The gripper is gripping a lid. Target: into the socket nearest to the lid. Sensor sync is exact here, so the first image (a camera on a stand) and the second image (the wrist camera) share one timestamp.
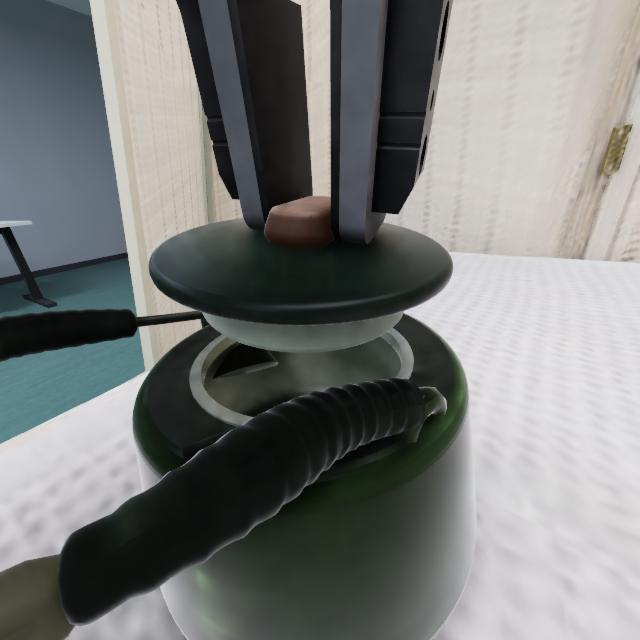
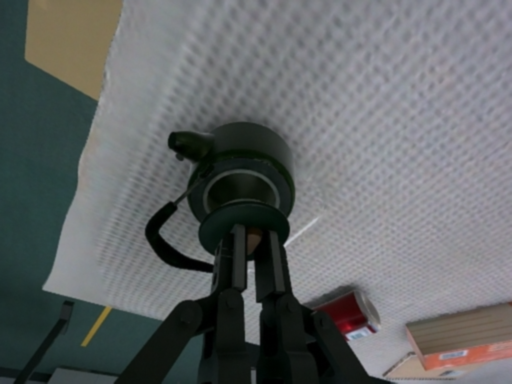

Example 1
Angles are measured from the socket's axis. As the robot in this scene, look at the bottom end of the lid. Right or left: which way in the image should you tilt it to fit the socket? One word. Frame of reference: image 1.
right
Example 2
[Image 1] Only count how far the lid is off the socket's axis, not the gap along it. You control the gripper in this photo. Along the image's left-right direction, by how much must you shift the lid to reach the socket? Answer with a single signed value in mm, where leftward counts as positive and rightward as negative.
+2 mm
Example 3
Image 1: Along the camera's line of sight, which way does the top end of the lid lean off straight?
Toward the camera
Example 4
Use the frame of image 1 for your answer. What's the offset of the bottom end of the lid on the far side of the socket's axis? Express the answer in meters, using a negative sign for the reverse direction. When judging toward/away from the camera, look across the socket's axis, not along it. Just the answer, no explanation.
-0.004
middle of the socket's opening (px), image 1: (302, 349)
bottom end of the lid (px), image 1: (305, 296)
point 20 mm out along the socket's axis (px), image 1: (295, 280)
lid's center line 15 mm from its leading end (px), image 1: (304, 234)
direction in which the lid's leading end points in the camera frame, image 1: [-0.02, 0.86, 0.51]
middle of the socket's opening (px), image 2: (241, 203)
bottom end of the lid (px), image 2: (244, 222)
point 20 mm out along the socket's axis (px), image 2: (240, 220)
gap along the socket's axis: 0.017 m
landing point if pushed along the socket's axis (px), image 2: (244, 207)
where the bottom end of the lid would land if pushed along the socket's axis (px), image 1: (310, 356)
